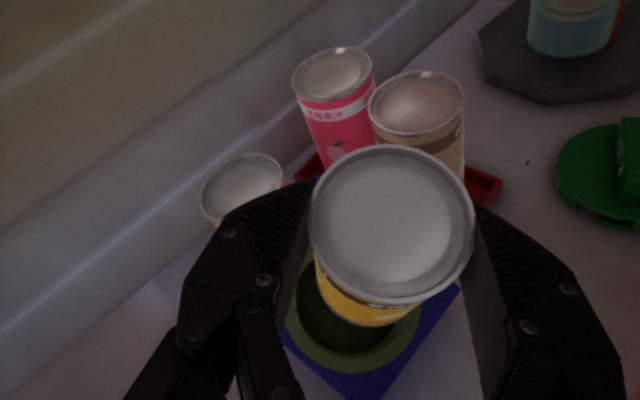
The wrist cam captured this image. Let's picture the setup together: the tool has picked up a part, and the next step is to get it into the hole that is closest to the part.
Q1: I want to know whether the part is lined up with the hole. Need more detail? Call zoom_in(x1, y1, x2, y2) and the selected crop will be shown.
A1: zoom_in(200, 140, 450, 390)
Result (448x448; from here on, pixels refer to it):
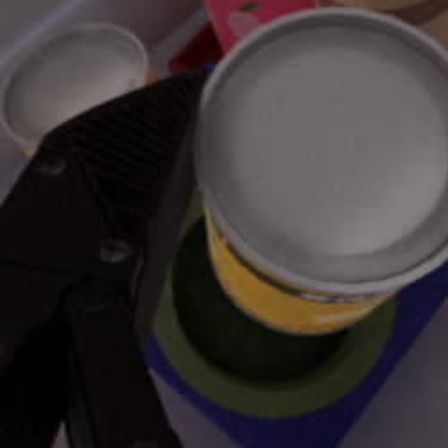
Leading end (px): (304, 235)
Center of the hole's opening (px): (271, 284)
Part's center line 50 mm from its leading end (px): (320, 194)
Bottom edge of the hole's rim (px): (273, 392)
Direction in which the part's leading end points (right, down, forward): [0.02, 0.36, 0.93]
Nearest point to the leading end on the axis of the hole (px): (273, 284)
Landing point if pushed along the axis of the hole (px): (301, 236)

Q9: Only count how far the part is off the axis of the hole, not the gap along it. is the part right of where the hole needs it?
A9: yes

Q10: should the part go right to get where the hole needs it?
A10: no

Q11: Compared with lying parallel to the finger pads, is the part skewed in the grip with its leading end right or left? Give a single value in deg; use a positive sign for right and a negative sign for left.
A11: 0

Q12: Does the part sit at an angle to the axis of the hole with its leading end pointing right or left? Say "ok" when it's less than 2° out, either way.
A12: Right

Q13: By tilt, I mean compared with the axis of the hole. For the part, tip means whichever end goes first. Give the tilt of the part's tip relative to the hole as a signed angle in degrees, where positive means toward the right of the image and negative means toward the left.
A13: +3°

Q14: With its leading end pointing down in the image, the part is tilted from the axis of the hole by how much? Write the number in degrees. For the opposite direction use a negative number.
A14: 9

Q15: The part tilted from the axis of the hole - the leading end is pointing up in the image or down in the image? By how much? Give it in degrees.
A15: Down, 9°

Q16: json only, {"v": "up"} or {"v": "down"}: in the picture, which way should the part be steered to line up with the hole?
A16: {"v": "down"}

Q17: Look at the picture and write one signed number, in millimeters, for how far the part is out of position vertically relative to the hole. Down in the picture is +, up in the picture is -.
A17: -15.2 mm
